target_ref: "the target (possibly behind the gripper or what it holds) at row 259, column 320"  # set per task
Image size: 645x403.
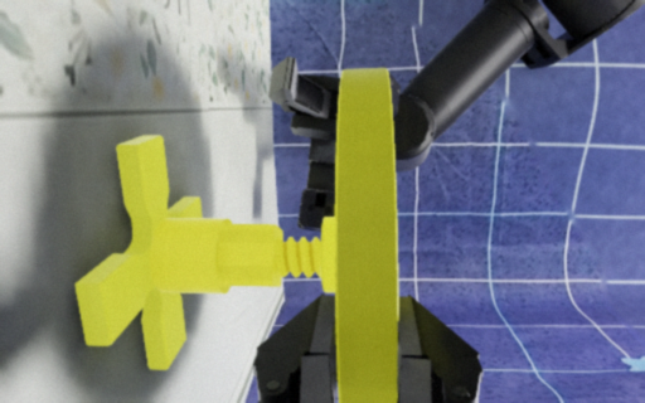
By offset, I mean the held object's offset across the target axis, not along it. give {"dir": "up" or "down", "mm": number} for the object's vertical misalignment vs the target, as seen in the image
{"dir": "up", "mm": 3}
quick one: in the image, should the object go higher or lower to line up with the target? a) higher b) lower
b
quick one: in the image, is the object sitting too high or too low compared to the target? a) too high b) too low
a
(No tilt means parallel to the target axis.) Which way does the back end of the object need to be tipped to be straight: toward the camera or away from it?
The back end needs to be tipped away from the camera.
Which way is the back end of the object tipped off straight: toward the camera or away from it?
The back end is tipped toward the camera.
